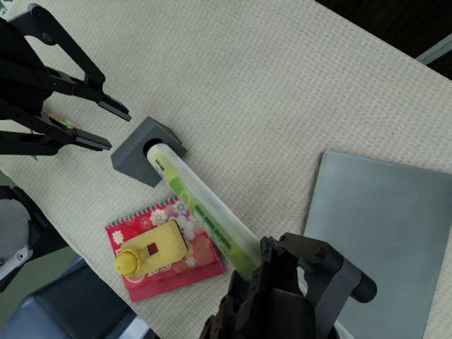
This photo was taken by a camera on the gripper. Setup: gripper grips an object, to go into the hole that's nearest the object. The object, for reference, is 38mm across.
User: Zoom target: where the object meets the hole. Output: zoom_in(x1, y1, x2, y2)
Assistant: zoom_in(110, 100, 220, 210)
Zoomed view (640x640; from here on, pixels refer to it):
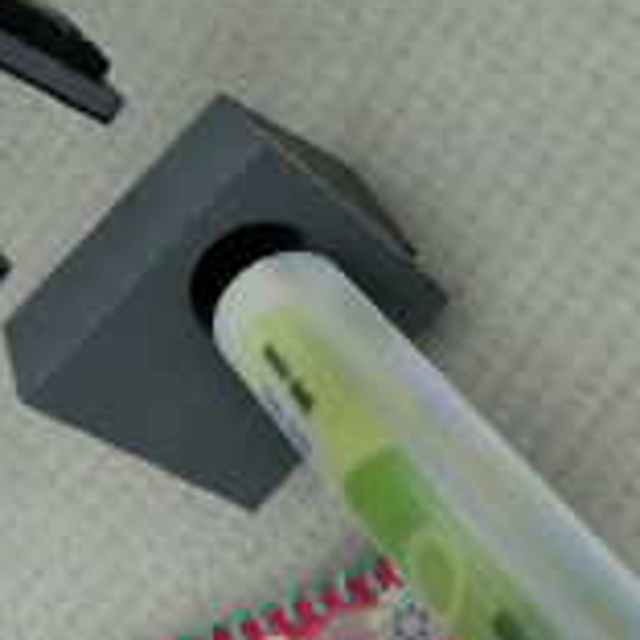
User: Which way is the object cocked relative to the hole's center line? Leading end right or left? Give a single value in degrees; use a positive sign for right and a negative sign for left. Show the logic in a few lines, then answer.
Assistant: Leading end at (280, 309)
50 mm back along its center line: (374, 417)
If it were straight, that would be at (341, 398)
The difference has a component of 29.2 px right
At about 4.17 px/mm, that's 29.2 / 4.17 = 7.0 mm
Its tail end leans asin(7.0 / 50) = 8° that way, so its leading end points left
=> -8
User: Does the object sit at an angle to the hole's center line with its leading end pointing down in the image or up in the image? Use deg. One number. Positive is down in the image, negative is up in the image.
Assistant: -11
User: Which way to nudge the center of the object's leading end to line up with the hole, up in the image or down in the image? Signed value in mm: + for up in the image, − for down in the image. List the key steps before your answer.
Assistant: Leading end at (280, 309), hole at (266, 289)
Gap along the axis ≈ 4.3 mm
Pushed straight in, it lands at (275, 302)
Its miss has a component of 15.2 px down in the image
Scale that way ≈ 3.27 px/mm
Offset = 15.2 / 3.27 = 4.6 mm
=> 4.6
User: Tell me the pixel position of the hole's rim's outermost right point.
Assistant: (335, 269)
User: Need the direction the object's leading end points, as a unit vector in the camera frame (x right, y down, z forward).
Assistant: [-0.67, -0.59, 0.46]
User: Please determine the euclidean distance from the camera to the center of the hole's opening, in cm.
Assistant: 28.9 cm
